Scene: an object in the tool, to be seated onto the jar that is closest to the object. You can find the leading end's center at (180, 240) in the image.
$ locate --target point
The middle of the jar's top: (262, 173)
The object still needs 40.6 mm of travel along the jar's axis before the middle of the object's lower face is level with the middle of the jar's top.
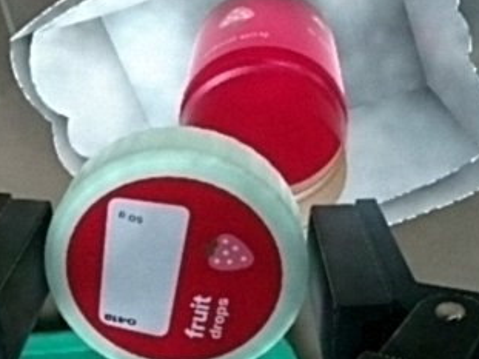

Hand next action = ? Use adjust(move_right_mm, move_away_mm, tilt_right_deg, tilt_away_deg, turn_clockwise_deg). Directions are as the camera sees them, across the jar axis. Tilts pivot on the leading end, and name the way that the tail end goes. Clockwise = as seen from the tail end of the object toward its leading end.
adjust(18.9, 7.3, -1, 15, 0)
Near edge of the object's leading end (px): (187, 125)
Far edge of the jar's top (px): (254, 238)
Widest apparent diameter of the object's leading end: 244 px
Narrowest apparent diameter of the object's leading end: 213 px
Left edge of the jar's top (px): (176, 166)
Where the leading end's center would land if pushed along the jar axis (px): (195, 146)
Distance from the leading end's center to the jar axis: 20.3 mm
